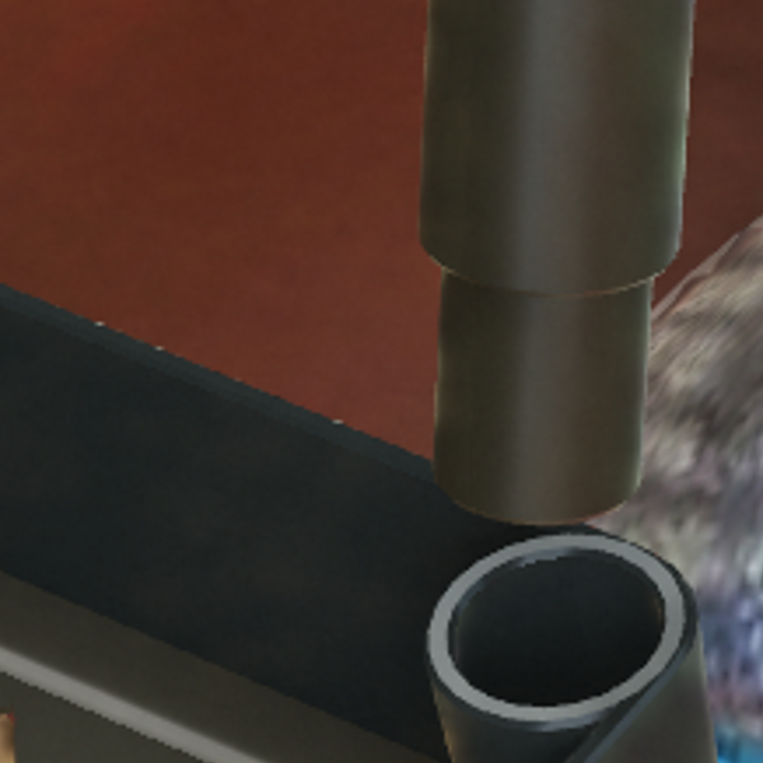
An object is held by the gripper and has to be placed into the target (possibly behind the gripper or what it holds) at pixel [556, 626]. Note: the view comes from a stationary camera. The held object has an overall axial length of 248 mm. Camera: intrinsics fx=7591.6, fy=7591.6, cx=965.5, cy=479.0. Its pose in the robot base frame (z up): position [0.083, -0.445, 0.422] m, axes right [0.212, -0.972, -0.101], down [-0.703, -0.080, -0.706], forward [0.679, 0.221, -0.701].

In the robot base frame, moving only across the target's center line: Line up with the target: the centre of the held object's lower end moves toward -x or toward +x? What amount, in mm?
0 mm

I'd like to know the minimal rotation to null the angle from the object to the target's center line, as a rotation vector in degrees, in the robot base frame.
[-6, -20, 0]

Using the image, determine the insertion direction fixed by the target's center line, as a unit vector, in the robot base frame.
[0.00, 0.00, -1.00]

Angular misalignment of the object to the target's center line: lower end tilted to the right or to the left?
Left

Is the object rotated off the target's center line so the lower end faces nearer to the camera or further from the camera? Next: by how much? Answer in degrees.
Nearer, 16.9°

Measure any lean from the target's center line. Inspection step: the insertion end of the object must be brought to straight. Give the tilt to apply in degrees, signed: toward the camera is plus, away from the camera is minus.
-16.9°

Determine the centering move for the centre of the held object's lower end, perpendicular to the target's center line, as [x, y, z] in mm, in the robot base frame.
[-0.3, 0.5, 0.0]

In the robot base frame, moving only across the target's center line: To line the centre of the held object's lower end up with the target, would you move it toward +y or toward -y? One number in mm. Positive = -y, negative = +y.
0
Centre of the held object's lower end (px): (536, 482)
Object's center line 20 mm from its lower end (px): (550, 202)
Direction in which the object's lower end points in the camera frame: [-0.07, 0.90, 0.44]
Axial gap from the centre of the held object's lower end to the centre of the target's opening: 13 mm
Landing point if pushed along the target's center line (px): (564, 624)
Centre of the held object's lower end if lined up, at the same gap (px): (528, 484)
